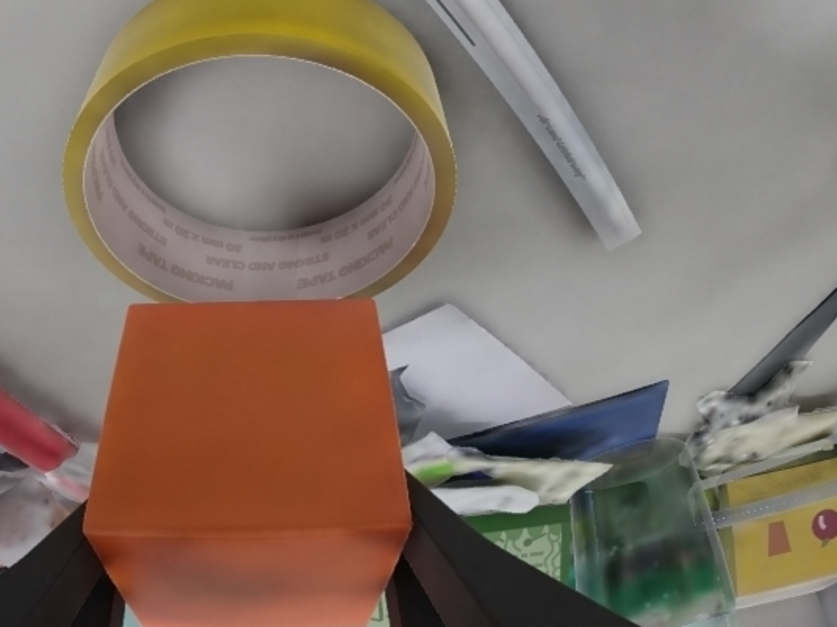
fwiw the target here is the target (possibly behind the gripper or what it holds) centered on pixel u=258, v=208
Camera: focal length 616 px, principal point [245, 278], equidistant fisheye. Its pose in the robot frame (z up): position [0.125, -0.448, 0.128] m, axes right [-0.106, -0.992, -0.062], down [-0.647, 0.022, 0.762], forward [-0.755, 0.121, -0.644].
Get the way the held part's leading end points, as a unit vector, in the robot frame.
[-0.15, 0.08, -0.99]
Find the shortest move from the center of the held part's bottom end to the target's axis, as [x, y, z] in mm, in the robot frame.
[25.0, -1.8, 0.0]
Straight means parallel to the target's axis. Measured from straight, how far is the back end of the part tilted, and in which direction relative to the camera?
9°, toward the camera
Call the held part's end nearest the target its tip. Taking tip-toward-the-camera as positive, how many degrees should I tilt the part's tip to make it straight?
9 degrees
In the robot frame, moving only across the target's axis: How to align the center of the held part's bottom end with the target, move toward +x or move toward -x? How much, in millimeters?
+x, 25.0 mm
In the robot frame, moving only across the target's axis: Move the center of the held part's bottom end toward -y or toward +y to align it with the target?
-y
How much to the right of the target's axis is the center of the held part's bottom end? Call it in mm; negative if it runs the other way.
1.6
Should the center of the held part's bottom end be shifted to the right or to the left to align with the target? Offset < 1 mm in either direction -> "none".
Left
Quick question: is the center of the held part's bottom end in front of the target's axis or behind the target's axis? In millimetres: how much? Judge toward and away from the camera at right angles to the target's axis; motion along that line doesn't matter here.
Behind, 25.0 mm
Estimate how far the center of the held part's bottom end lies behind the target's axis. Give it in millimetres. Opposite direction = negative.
25.0
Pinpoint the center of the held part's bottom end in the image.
[254, 381]
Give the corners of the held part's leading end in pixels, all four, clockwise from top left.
[127, 301], [375, 295], [351, 441], [161, 445]
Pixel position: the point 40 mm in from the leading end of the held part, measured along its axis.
[256, 548]
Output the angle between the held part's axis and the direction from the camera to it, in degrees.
51 degrees
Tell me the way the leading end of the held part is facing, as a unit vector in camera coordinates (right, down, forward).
[0.00, -0.66, 0.76]
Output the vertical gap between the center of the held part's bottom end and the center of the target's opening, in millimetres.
28.6 mm
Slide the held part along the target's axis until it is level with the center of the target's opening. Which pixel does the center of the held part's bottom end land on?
[260, 282]
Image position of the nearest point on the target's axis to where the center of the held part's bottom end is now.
[250, 313]
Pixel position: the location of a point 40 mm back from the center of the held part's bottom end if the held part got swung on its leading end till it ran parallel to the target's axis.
[242, 559]
